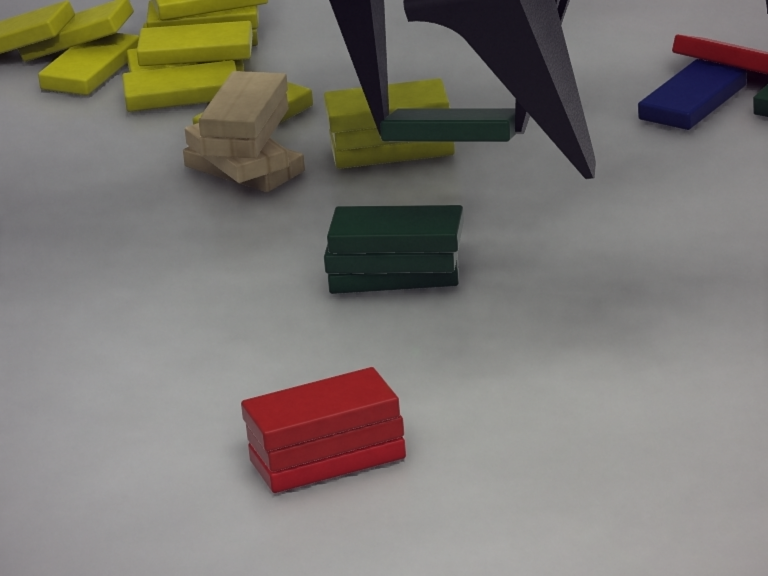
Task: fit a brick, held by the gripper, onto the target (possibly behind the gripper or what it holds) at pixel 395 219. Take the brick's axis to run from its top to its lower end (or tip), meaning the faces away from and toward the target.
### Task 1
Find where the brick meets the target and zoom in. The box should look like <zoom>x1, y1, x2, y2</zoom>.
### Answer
<zoom>160, 0, 580, 420</zoom>
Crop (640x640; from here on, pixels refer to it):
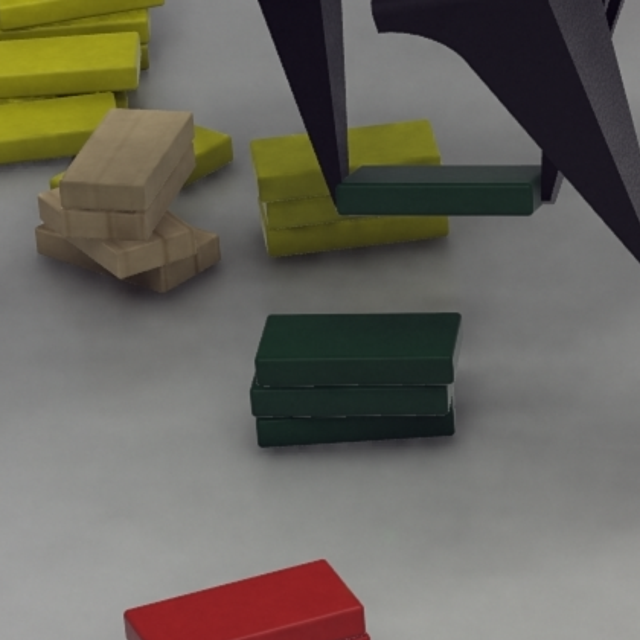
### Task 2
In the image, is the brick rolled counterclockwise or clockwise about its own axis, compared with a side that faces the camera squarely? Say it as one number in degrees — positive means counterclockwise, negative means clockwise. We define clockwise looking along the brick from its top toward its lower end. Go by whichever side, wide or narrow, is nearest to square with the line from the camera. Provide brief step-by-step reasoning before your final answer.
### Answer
Across its lower end, its midline runs from [348, 206] to [543, 206]
Square to the camera, that would run from [345, 211] to [545, 202]
So it's rolled about 14° clockwise
Answer: -14
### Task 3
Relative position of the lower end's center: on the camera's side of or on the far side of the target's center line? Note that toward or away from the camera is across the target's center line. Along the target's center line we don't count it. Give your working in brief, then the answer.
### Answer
Lower end at [445, 206], target at [358, 334]
Gap along the axis ≈ 26.3 mm
Pushed straight on, it lands at [453, 317]
Its miss has a component of 9.0 px away from the camera
Scale that way ≈ 2.14 px/mm
Offset = 9.0 / 2.14 = 4.2 mm
Answer: far side
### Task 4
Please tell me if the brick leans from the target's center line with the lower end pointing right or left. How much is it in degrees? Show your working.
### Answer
Lower end at [445, 206]
10 mm back along its center line: [443, 159]
If it were straight, that would be at [442, 163]
The difference has a component of 1.3 px right
At about 4.78 px/mm, that's 1.3 / 4.78 = 0.3 mm
Its top leans asin(0.3 / 10) = 2° that way, so its lower end points left
Answer: left, 2°
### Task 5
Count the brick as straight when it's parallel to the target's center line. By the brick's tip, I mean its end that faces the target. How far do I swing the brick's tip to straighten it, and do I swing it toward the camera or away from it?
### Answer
14°, away from the camera
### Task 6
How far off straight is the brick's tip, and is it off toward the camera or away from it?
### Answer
14°, toward the camera
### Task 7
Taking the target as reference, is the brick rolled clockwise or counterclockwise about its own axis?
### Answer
clockwise
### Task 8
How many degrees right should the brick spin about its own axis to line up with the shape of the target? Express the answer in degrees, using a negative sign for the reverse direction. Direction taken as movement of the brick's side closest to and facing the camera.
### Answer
7
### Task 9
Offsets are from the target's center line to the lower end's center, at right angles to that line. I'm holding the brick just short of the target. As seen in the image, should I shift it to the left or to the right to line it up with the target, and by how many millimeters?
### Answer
To the left, 20.4 mm
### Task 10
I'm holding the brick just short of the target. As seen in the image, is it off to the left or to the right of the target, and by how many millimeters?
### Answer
To the right, 20.4 mm
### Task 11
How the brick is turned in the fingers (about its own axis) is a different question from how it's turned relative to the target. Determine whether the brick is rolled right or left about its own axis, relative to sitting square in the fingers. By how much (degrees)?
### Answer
left, 7°
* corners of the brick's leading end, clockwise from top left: [335, 216], [361, 196], [554, 196], [532, 217]
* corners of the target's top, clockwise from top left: [265, 312], [463, 309], [452, 357], [252, 359]
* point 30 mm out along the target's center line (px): [347, 207]
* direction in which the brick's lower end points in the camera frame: [0.05, 0.97, 0.24]
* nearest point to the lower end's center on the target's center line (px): [349, 222]
